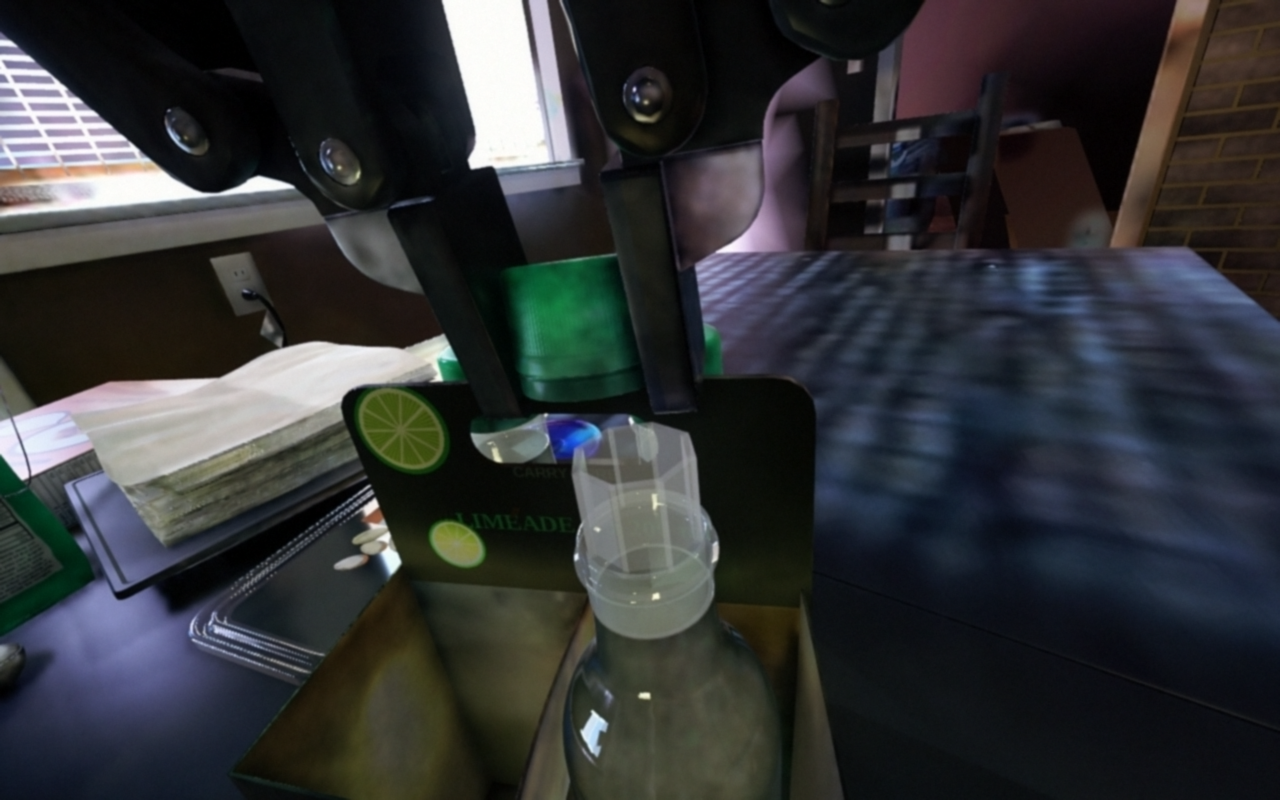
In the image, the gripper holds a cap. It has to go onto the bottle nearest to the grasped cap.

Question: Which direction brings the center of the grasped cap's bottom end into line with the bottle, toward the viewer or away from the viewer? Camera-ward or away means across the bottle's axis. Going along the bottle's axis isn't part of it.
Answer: toward

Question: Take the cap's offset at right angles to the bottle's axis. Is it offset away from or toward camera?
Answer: Away

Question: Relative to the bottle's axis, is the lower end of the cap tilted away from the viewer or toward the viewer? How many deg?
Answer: toward, 8°

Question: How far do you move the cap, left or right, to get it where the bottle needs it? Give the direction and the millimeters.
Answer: 4 mm right

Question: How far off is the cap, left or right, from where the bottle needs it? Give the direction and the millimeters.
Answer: 4 mm left

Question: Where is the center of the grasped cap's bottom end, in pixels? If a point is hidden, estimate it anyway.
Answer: (594, 379)

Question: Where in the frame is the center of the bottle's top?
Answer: (632, 452)

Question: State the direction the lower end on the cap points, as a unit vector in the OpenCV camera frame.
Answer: [0.12, 0.95, 0.30]

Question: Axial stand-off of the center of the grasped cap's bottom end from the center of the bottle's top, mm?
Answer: 9 mm

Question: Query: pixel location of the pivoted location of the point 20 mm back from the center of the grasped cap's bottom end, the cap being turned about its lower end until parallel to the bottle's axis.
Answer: (575, 265)

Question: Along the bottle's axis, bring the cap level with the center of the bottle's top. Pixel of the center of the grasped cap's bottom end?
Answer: (602, 422)
